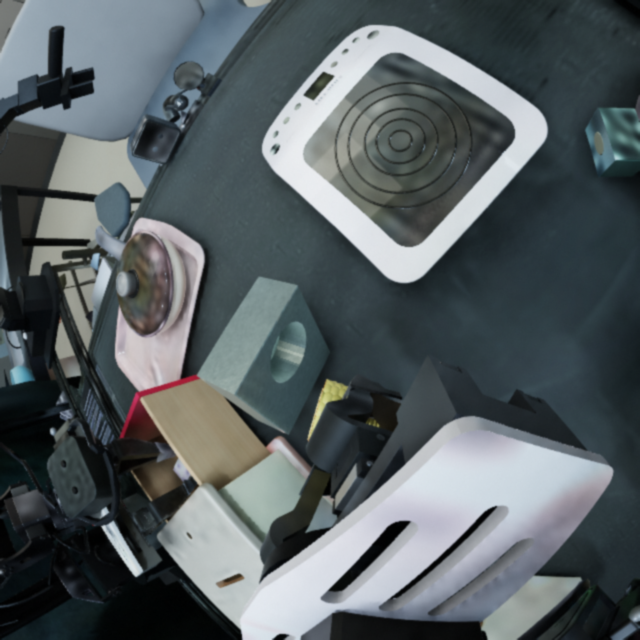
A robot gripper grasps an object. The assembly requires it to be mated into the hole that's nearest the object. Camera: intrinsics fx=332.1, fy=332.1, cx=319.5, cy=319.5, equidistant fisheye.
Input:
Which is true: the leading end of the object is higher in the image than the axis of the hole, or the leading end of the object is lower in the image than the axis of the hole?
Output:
lower
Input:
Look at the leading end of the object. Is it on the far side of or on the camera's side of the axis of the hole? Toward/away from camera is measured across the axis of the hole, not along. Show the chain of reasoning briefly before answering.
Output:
Leading end at [315, 414], hole at [289, 352]
Gap along the axis ≈ 40.4 mm
Pushed straight in, it lands at [253, 387]
Its miss has a component of 20.9 px towards the camera
Scale that way ≈ 0.85 px/mm
Offset = 20.9 / 0.85 = 24.6 mm
Answer: camera's side
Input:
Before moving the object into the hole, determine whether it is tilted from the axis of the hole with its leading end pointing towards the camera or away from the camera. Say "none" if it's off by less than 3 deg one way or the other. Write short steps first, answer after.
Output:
Leading end at [315, 414]
10 mm back along its center line: [333, 419]
If it were straight, that would be at [332, 420]
The difference has a component of 2.1 px away from the camera
At about 0.62 px/mm, that's 2.1 / 0.62 = 3.4 mm
Its rear end leans asin(3.4 / 10) = 20° that way, so its leading end points towards the camera
Answer: towards
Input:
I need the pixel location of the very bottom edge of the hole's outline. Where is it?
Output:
[278, 382]
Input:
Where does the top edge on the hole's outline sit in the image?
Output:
[300, 323]
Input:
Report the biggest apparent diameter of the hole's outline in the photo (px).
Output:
64 px
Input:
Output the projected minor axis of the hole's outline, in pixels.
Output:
31 px
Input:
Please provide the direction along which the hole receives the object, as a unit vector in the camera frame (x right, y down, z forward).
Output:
[-0.87, -0.24, 0.43]
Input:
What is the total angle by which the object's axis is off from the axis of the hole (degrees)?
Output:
21 deg
